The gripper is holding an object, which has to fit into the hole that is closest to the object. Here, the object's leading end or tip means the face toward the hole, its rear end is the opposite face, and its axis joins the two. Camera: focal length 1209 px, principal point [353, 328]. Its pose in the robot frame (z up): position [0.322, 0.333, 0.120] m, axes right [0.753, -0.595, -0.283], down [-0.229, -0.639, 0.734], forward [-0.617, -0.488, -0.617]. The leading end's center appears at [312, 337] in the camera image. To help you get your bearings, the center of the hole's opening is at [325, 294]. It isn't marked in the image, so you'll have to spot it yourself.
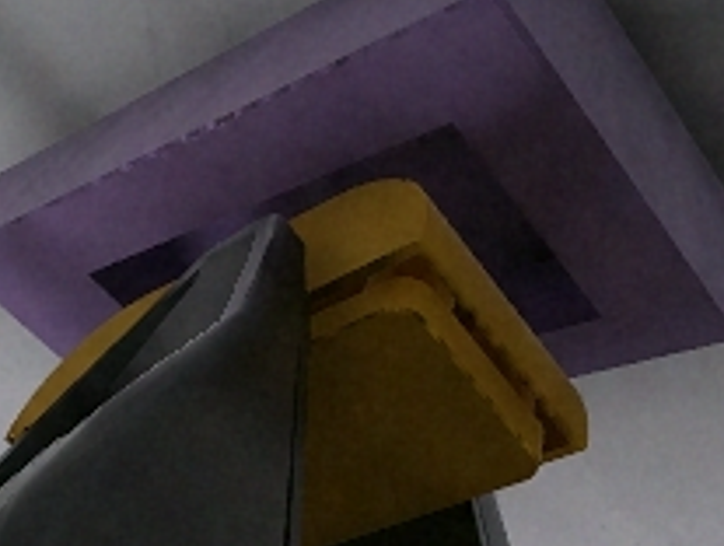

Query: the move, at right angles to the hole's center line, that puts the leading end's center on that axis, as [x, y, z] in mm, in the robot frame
[-1.6, -0.4, 0.0]

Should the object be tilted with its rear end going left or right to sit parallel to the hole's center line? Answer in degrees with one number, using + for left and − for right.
+2

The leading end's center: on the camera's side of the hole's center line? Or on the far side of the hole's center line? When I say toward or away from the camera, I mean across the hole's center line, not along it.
camera's side

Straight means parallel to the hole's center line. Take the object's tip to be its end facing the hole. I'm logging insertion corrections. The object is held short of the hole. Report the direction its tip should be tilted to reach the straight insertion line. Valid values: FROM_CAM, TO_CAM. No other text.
TO_CAM

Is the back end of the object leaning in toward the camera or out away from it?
toward

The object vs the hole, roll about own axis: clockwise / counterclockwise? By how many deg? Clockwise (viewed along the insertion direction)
counterclockwise, 1°

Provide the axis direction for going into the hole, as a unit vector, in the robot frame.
[0.00, 0.00, -1.00]
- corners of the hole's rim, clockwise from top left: [86, 274], [452, 121], [602, 317], [237, 415]
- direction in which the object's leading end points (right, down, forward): [0.20, -0.64, 0.74]
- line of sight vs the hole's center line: 51°
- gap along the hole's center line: 8.7 mm
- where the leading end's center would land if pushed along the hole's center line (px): [332, 289]
